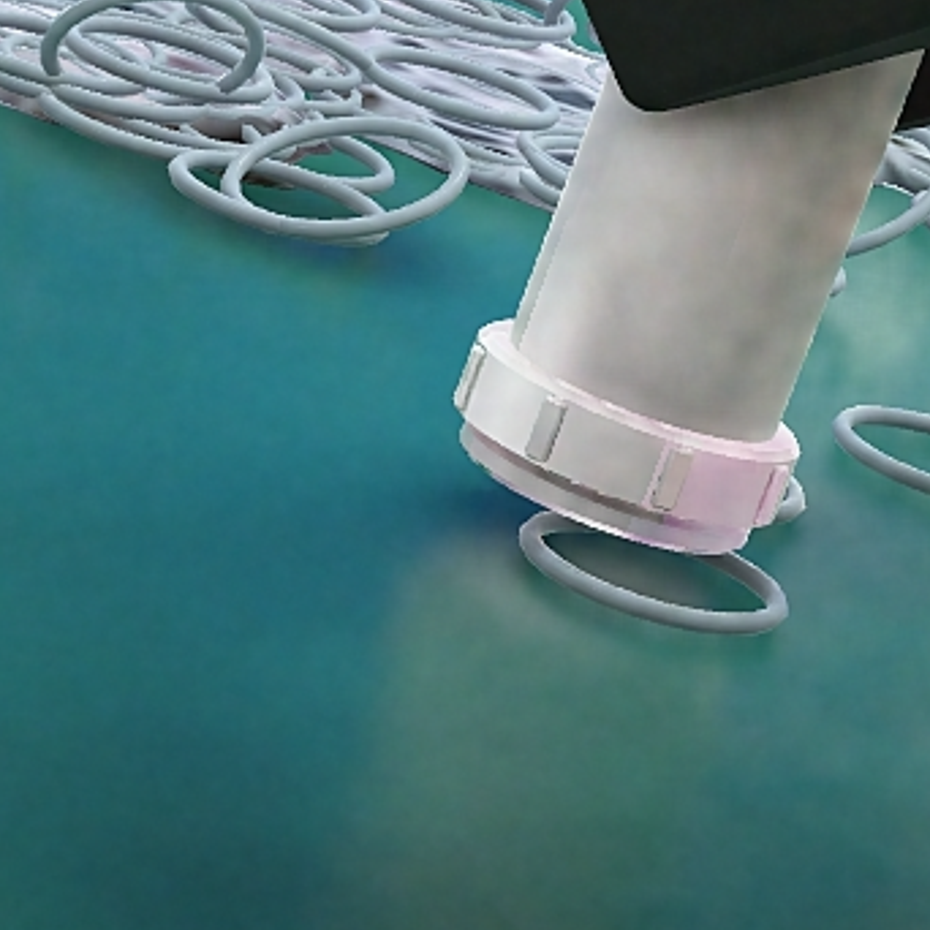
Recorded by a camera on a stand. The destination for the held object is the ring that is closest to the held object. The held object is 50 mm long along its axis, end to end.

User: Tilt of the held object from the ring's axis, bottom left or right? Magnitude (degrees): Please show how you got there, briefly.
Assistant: Bottom at (600, 495)
30 mm back along its center line: (721, 176)
If it were straight, that would be at (699, 173)
The difference has a component of 22.1 px right
At about 11.66 px/mm, that's 22.1 / 11.66 = 1.9 mm
Its tail end leans asin(1.9 / 30) = 4° that way, so its bottom points left
Final answer: 4° left
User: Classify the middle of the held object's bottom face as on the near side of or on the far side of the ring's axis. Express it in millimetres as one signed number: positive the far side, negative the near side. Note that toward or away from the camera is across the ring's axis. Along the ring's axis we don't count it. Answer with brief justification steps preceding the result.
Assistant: Bottom at (600, 495), ring at (656, 562)
Gap along the axis ≈ 2.8 mm
Pushed straight on, it lands at (591, 524)
Its miss has a component of 17.4 px to the far side
Scale that way ≈ 3.27 px/mm
Offset = 17.4 / 3.27 = 5.3 mm
Final answer: 5.3
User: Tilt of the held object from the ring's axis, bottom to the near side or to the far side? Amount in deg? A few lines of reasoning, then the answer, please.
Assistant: If it were straight, the held object would be seen about 74° from end-on
It's seen about 77° from end-on
Its tail end leans 77 - 74 = 3° to the far side, so its bottom points to the near side
Final answer: 3° to the near side
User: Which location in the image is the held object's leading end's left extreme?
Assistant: (457, 440)
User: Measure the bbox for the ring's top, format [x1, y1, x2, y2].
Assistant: [521, 506, 790, 620]
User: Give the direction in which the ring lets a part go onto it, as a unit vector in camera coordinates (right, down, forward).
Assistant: [-0.29, 0.91, 0.30]
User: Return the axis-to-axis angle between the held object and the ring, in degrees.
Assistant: 5
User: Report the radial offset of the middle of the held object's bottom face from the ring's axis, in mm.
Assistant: 8.3
